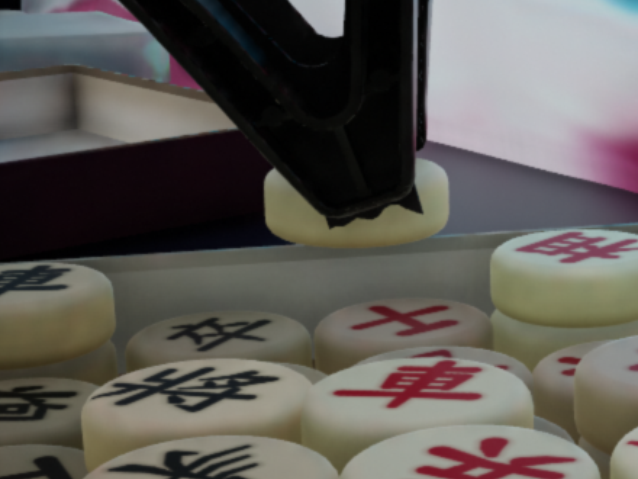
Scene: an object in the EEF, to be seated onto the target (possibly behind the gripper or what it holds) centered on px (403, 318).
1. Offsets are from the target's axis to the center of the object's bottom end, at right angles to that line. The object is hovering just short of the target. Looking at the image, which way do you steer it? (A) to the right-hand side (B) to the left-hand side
A
